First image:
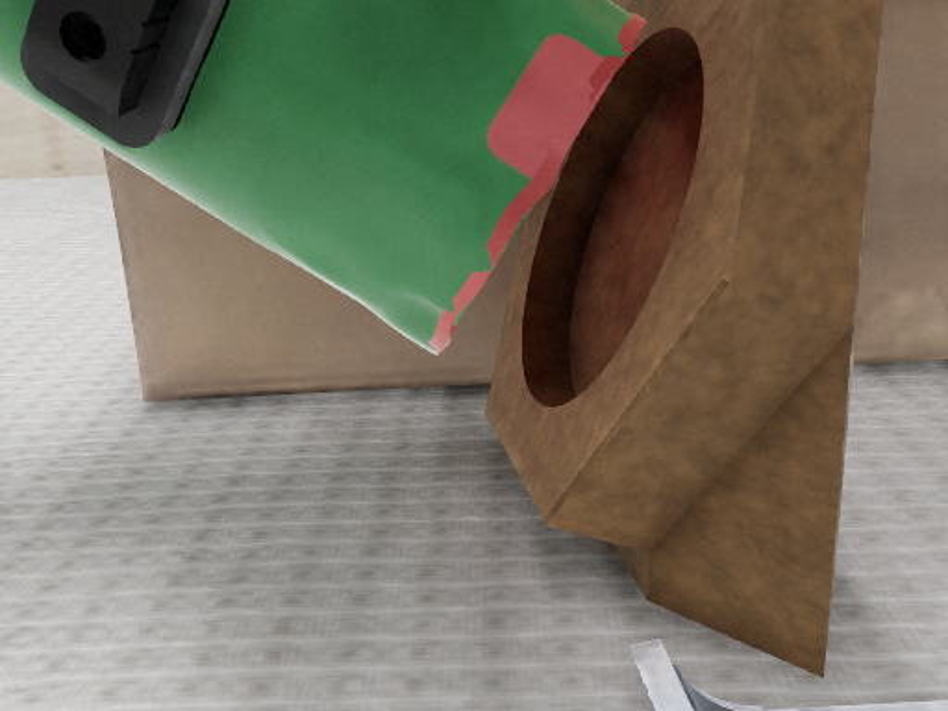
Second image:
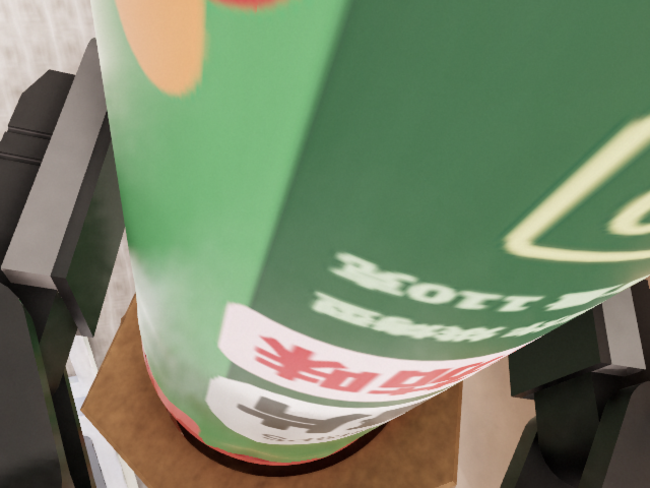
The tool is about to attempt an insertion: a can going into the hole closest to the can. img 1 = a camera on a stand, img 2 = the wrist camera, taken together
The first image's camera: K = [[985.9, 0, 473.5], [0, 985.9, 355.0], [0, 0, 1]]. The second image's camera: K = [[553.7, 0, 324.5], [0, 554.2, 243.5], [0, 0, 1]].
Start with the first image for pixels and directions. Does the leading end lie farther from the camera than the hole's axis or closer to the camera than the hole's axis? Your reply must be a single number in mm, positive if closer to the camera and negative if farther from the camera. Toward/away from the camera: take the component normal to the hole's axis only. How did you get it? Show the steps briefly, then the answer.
The first image: leading end at [542, 196], hole at [599, 219]
The second image: leading end at [279, 325], hole at [284, 342]
Let g be the gap along the axis, d the offset away from the first image's camera, and s the offset downward in the first image
s ≈ -0.6 mm
In the first image it looks 10.6 mm out along the axis: 0.95 g + 0.32 d = 10.6
In the second image it looks -0.2 mm across the axis (right is positive): 1.0 d - 0.1 s = -0.2
Solving: g = 11.2 mm, d = -0.3 mm
Final answer: 0.3

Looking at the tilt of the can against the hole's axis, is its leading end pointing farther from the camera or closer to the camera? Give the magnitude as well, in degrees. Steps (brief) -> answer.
If it were straight, the can would be seen about 75° from end-on
It's seen about 88° from end-on
Its tail end leans 88 - 75 = 13° farther from the camera, so its leading end points closer to the camera
Final answer: 13° closer

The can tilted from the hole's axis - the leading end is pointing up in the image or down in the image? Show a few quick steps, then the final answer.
Leading end at [542, 196]
50 mm back along its center line: [296, 39]
If it were straight, that would be at [260, 98]
The difference has a component of 70.6 px up in the image
At about 6.14 px/mm, that's 70.6 / 6.14 = 11.5 mm
Its tail end leans asin(11.5 / 50) = 13° that way, so its leading end points down in the image
Final answer: down
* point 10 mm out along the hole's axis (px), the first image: [547, 202]
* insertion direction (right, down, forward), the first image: [0.93, 0.28, 0.24]
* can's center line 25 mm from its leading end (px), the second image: [299, 286]
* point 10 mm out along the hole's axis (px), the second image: [280, 325]
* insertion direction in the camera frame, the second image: [0.05, 0.59, 0.80]
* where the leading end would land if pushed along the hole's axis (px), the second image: [284, 345]
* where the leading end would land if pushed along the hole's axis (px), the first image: [600, 216]

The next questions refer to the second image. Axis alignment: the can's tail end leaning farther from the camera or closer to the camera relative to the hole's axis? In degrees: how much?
12° closer

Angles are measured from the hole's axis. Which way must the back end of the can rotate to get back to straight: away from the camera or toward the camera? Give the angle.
Away from the camera, 12°
